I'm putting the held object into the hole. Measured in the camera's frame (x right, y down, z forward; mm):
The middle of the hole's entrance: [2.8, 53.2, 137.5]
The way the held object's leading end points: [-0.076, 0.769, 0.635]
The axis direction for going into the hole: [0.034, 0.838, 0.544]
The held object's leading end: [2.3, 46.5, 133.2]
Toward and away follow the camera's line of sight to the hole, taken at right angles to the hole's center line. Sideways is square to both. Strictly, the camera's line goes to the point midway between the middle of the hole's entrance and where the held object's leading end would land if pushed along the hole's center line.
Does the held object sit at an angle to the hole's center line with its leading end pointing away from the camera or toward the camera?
away

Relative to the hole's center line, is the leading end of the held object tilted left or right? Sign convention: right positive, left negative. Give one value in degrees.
-6

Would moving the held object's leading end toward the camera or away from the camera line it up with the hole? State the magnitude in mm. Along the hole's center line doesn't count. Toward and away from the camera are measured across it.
away, 0.1 mm

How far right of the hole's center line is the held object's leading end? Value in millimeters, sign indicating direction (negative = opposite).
-0.2
